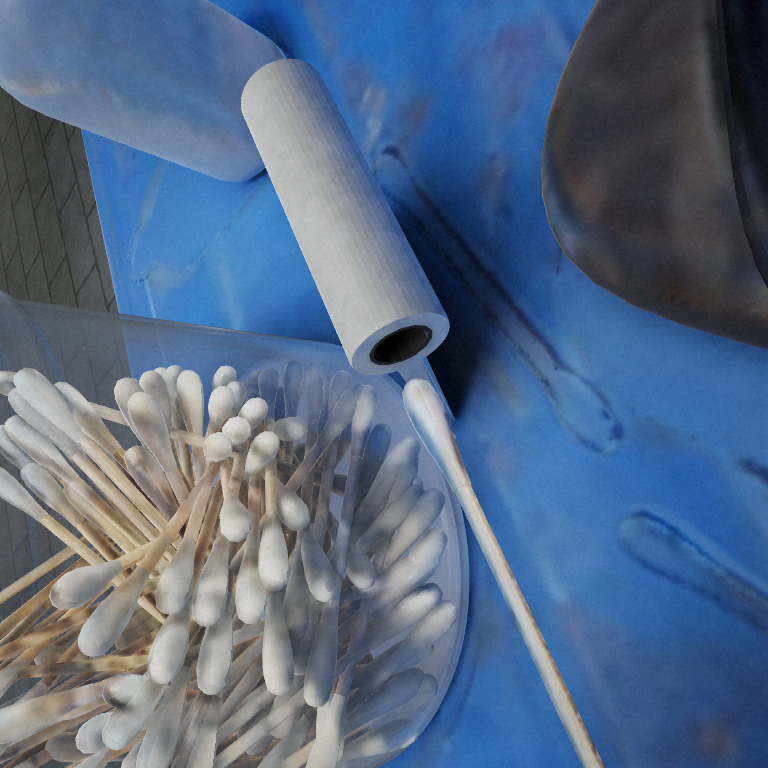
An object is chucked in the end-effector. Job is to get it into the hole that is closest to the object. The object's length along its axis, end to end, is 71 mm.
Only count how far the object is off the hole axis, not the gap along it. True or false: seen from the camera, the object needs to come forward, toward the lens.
True

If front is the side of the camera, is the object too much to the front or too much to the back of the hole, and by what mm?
Too much to the back, 4.6 mm.

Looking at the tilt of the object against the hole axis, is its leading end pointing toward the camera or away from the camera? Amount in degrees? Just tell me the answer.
away, 0.2°

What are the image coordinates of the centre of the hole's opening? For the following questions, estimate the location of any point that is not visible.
(401, 345)

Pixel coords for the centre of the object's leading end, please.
(412, 381)

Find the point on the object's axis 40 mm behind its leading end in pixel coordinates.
(567, 712)

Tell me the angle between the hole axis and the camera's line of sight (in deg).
63.7°

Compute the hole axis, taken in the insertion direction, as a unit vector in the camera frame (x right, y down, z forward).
[-0.37, -0.83, 0.40]

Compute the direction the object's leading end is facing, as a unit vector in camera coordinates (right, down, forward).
[-0.37, -0.83, 0.41]

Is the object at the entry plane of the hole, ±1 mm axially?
no

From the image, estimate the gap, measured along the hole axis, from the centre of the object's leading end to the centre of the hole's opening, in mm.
3.0 mm

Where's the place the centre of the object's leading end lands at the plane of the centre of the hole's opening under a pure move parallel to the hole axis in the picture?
(403, 362)

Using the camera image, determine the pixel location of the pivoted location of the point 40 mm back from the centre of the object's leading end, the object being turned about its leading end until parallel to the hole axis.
(568, 711)

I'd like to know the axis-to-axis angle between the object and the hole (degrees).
0.2°
